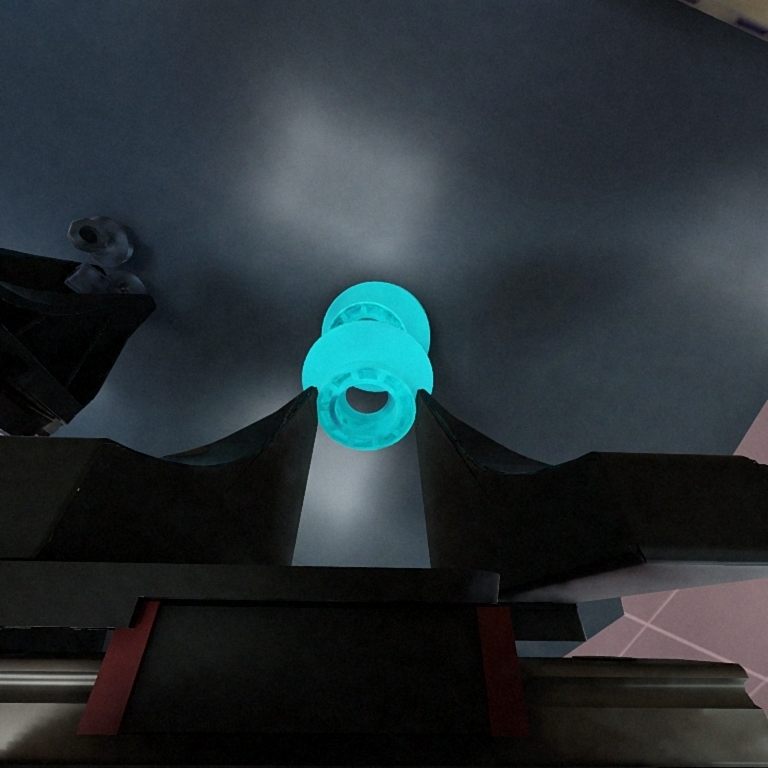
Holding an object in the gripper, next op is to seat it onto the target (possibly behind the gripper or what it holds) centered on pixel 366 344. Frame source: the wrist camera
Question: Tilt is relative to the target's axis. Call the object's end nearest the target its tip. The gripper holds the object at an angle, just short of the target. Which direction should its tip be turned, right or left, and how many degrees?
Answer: Right, 8 degrees
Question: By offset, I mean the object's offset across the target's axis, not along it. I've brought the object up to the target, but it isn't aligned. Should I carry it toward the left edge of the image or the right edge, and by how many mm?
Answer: The left edge, 3 mm
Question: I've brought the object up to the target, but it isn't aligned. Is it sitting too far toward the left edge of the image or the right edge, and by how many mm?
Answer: The right edge, 3 mm
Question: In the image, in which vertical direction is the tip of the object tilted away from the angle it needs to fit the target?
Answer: Up
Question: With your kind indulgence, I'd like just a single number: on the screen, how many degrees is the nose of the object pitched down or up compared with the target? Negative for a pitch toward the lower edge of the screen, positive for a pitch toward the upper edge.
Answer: +15°
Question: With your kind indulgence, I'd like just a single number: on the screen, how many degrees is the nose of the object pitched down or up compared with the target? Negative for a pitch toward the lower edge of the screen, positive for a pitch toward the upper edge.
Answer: +15°
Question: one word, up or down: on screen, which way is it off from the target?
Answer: down
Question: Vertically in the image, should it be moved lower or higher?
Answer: Higher
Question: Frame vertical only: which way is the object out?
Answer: Toward the bottom
